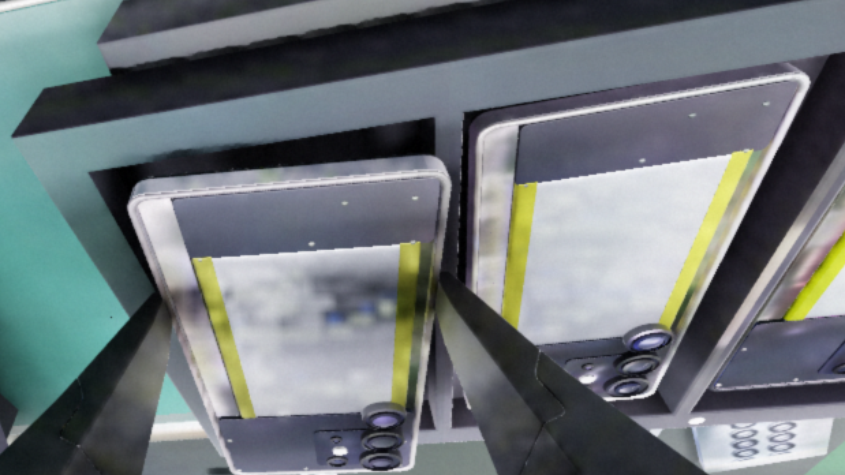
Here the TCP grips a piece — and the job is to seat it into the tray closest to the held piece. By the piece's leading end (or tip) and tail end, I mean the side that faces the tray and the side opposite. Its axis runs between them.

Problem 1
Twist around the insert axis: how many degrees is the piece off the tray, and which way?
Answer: 5°, clockwise
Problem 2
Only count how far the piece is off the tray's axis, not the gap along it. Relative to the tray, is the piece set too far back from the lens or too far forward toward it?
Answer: Too far forward toward the lens, 3.8 mm.
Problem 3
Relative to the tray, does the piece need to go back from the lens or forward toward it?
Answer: Back from the lens, 3.8 mm.
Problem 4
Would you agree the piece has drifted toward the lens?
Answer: Yes
